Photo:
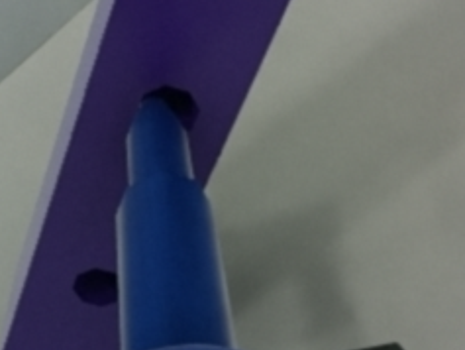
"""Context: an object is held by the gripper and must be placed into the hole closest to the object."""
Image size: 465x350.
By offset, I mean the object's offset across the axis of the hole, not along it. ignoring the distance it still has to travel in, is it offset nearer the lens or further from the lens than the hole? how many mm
nearer the lens, 3.8 mm
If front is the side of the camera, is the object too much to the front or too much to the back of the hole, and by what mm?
Too much to the front, 3.8 mm.
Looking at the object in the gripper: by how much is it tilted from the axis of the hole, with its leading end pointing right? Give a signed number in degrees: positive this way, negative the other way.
-5
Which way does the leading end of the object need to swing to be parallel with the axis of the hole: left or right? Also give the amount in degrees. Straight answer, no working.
Right, 5°
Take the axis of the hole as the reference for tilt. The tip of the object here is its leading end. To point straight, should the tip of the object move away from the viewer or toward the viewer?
toward
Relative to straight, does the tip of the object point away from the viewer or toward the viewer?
away
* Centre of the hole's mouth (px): [168, 112]
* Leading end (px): [153, 107]
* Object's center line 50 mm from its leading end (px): [175, 313]
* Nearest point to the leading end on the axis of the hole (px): [167, 126]
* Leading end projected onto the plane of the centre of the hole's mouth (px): [154, 93]
